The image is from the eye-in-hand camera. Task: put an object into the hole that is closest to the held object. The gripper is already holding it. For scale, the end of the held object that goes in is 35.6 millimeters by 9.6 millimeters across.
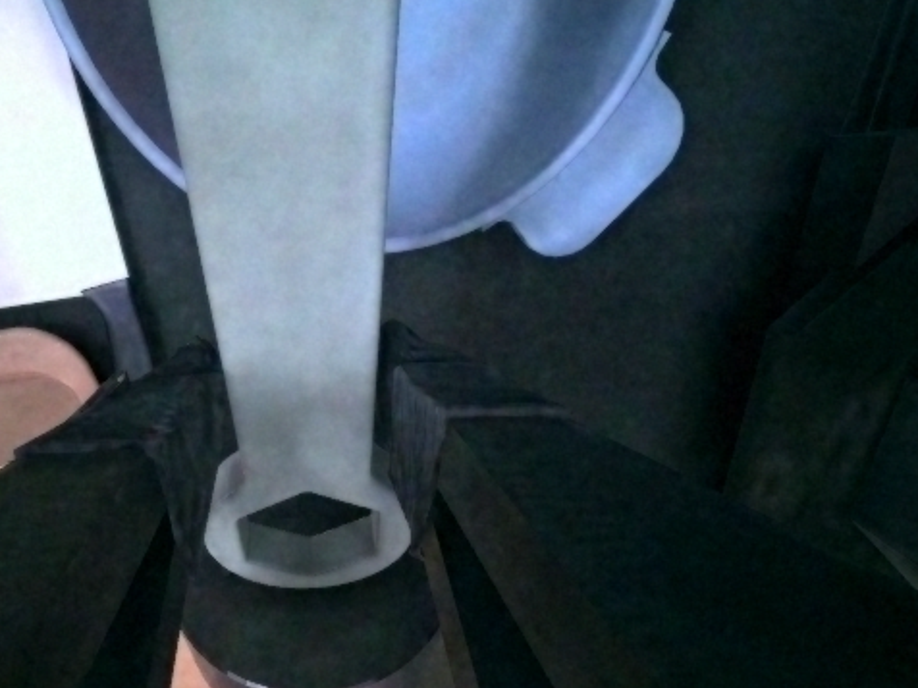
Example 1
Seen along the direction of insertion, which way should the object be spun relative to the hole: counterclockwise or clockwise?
It should be spun counterclockwise.
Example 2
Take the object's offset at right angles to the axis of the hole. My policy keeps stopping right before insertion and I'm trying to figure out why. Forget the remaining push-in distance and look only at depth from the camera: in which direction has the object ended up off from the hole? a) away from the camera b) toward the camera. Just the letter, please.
b
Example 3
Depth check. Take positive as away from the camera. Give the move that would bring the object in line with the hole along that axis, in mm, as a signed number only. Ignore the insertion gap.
+8
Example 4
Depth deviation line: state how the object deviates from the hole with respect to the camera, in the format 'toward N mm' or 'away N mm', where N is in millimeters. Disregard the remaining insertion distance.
toward 8 mm
